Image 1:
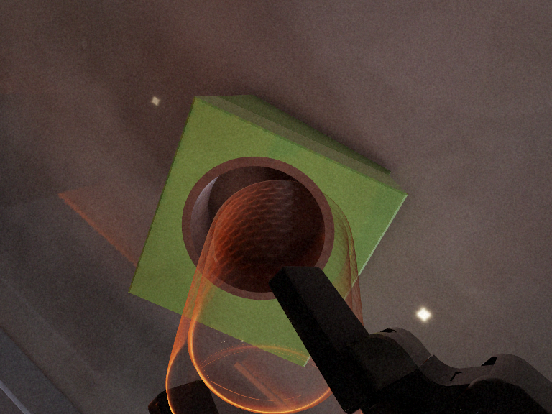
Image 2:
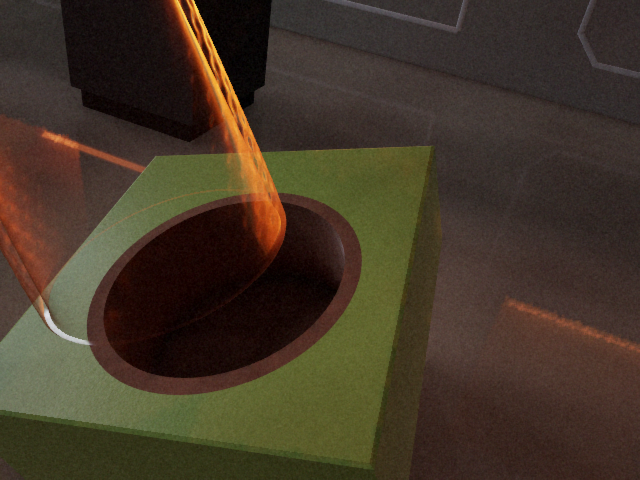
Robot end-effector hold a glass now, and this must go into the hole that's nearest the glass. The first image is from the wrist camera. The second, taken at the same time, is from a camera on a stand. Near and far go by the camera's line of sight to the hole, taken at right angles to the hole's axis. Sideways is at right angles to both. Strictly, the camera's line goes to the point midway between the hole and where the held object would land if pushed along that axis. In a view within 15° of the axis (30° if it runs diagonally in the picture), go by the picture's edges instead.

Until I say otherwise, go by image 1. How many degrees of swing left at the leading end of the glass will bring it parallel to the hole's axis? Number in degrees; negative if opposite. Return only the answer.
-3
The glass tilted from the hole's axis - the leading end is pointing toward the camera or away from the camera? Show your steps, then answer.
Leading end at (280, 246)
50 mm back along its center line: (274, 308)
If it were straight, that would be at (270, 297)
The difference has a component of 9.2 px away from the camera
At about 2.11 px/mm, that's 9.2 / 2.11 = 4.4 mm
Its back end leans asin(4.4 / 50) = 5° that way, so its leading end points toward the camera
Final answer: toward
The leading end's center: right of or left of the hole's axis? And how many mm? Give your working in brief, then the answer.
Leading end at (280, 246), hole at (256, 233)
Gap along the axis ≈ 11.6 mm
Pushed straight in, it lands at (281, 238)
Its miss has a component of 25.6 px right
Scale that way ≈ 1.74 px/mm
Offset = 25.6 / 1.74 = 14.7 mm
Final answer: right, 14.7 mm
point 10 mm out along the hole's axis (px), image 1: (254, 239)
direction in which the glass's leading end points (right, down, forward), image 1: [0.06, -0.40, 0.91]
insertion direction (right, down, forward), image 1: [0.09, -0.31, 0.95]
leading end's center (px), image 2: (166, 254)
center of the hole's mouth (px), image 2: (223, 275)
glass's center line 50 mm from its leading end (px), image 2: (91, 102)
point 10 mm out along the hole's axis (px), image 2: (213, 251)
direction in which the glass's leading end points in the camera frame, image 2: [0.24, 0.80, 0.55]
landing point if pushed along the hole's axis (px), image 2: (179, 281)
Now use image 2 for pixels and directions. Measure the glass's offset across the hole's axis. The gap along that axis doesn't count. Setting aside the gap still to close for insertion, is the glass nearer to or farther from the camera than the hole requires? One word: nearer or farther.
farther
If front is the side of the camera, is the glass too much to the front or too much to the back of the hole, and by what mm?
Too much to the back, 6.6 mm.
